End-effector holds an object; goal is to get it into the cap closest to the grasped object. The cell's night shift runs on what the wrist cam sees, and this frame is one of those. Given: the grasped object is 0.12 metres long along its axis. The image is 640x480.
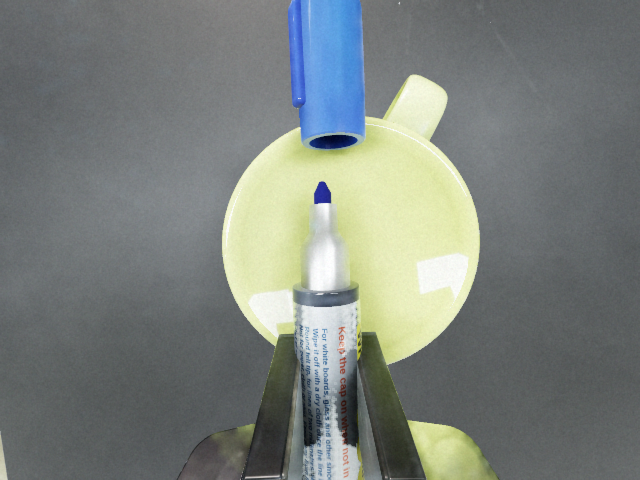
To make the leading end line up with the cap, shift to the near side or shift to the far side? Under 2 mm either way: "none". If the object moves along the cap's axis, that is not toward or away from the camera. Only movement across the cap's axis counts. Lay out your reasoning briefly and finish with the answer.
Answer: Leading end at (322, 180), cap at (333, 142)
Gap along the axis ≈ 10.7 mm
Pushed straight in, it lands at (319, 138)
Its miss has a component of 4.6 px to the near side
Scale that way ≈ 1.1 px/mm
Offset = 4.6 / 1.1 = 4.2 mm
Answer: Far side
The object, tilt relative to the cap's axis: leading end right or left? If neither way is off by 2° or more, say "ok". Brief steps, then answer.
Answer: Leading end at (322, 180)
50 mm back along its center line: (328, 367)
If it were straight, that would be at (331, 361)
The difference has a component of 2.4 px left
At about 3.64 px/mm, that's 2.4 / 3.64 = 0.7 mm
Its back end leans asin(0.7 / 50) = 1° that way, so its leading end points right
Answer: ok
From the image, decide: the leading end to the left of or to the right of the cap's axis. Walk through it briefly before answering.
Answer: Leading end at (322, 180), cap at (333, 142)
Gap along the axis ≈ 10.7 mm
Pushed straight in, it lands at (319, 138)
Its miss has a component of 13.2 px left
Scale that way ≈ 3.77 px/mm
Offset = 13.2 / 3.77 = 3.5 mm
Answer: Left
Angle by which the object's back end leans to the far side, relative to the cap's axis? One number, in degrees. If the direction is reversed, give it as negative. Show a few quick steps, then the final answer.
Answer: Leading end at (322, 180)
50 mm back along its center line: (328, 367)
If it were straight, that would be at (331, 361)
The difference has a component of 6.1 px to the near side
At about 2.14 px/mm, that's 6.1 / 2.14 = 2.9 mm
Its back end leans asin(2.9 / 50) = 3° that way, so its leading end points to the far side
Answer: -3
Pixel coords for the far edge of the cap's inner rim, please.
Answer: (333, 148)
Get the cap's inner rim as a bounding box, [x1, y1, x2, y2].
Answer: [309, 134, 357, 148]
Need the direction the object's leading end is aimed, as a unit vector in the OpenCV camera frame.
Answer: [-0.04, -1.00, -0.04]
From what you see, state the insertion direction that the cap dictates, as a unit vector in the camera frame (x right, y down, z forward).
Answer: [-0.05, -0.99, -0.10]
